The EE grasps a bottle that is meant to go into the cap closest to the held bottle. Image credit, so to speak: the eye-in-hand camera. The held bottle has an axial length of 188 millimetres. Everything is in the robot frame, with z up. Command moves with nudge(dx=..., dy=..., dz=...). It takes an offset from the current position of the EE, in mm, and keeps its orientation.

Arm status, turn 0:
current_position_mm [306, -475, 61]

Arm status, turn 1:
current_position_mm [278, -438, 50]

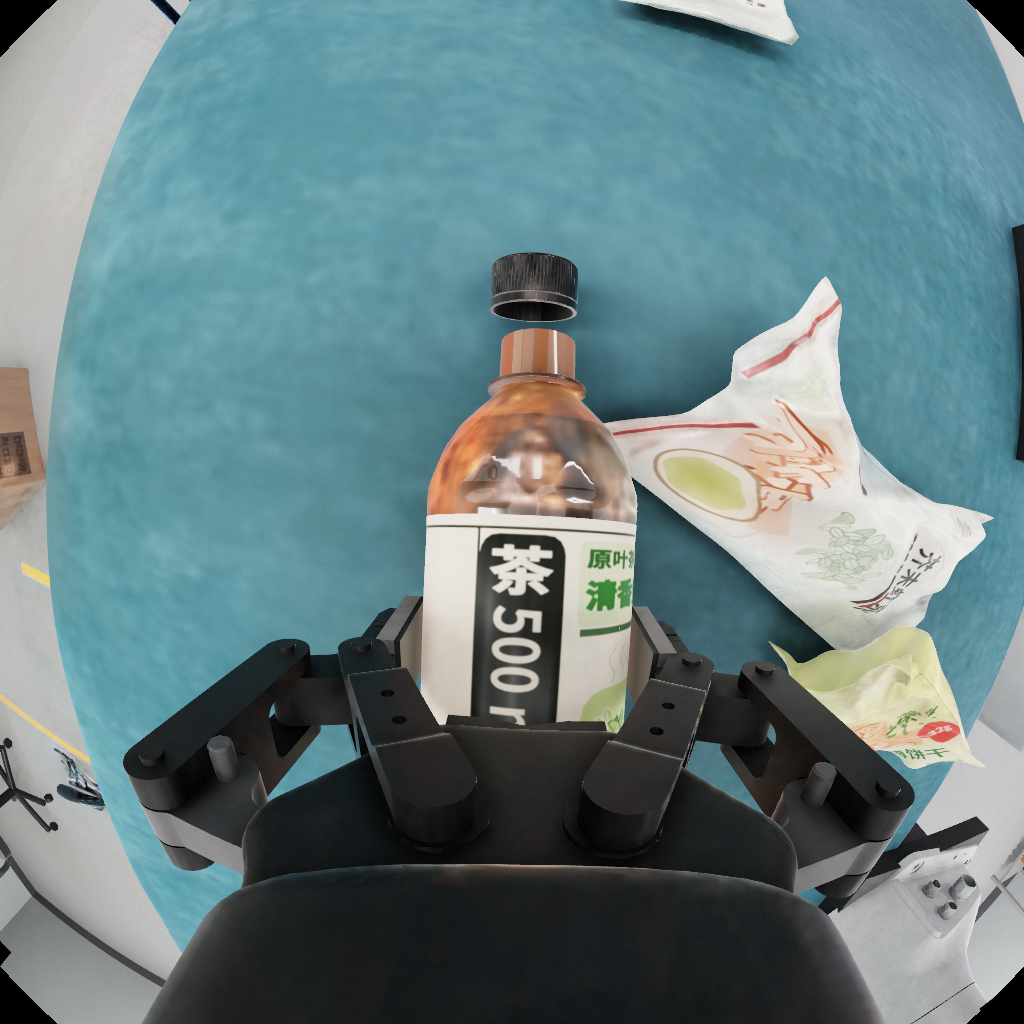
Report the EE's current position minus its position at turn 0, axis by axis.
[-28, 37, -11]

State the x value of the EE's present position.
278 mm

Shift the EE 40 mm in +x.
nudge(dx=40, dy=0, dz=0)
